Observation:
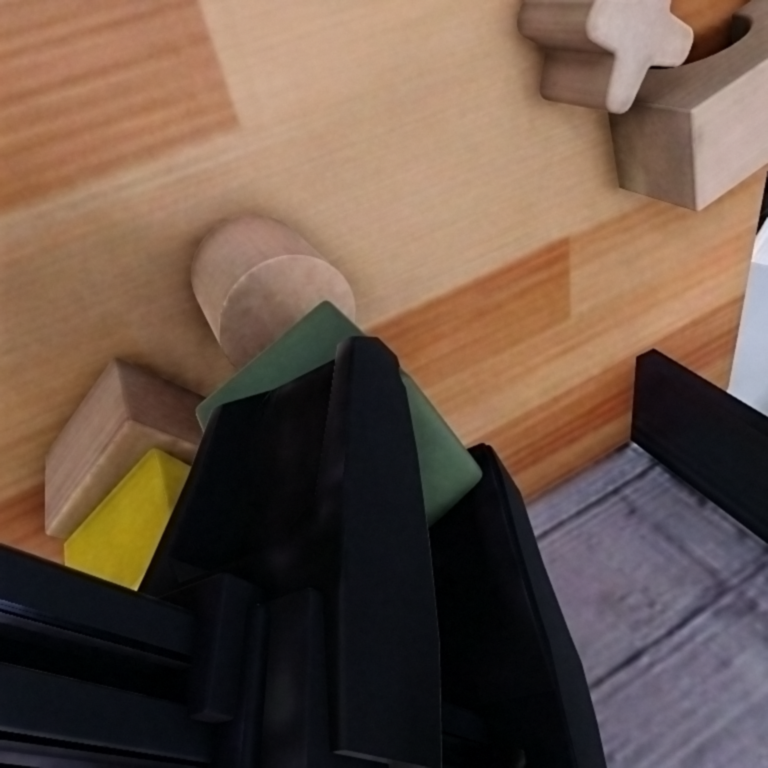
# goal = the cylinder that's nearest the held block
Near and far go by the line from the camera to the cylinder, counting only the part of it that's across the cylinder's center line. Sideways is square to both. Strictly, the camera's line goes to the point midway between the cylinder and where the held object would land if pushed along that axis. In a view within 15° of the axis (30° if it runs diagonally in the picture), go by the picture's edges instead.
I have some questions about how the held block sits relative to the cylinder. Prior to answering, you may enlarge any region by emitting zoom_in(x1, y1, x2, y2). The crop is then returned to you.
zoom_in(100, 180, 460, 540)
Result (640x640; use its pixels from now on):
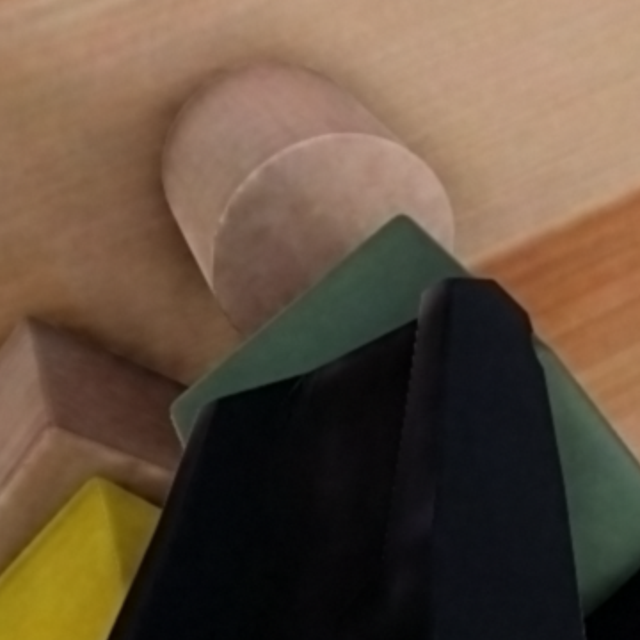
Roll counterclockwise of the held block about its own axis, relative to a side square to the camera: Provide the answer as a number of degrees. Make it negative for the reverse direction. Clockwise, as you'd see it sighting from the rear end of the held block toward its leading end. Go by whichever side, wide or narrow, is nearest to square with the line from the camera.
8
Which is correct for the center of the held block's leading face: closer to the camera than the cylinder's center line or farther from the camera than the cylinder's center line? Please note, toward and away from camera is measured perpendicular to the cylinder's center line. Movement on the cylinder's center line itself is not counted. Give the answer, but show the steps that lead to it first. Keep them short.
Leading end at x=367, y=391, cylinder at x=340, y=256
Gap along the axis ≈ 21.2 mm
Pushed straight on, it lands at x=303, y=297
Its miss has a component of 11.8 px farther from the camera
Scale that way ≈ 7.76 px/mm
Offset = 11.8 / 7.76 = 1.5 mm
Final answer: Farther
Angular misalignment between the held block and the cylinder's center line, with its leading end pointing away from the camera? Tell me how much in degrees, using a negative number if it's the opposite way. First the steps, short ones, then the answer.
If it were straight, the held block would be seen about 37° from end-on
It's seen about 37° from end-on
Its rear end leans 37 - 37 = 0°
Final answer: 0
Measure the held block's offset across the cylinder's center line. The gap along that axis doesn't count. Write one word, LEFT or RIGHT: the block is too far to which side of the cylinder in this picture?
LEFT
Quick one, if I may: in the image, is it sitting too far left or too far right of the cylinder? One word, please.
left
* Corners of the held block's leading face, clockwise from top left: x=161, y=407, x=405, y=203, x=541, y=378, x=335, y=553
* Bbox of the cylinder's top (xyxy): [211, 133, 457, 367]
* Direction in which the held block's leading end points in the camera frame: [-0.43, -0.47, 0.77]
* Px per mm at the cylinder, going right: 9.0
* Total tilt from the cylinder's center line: 1°
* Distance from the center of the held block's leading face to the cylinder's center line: 6.2 mm
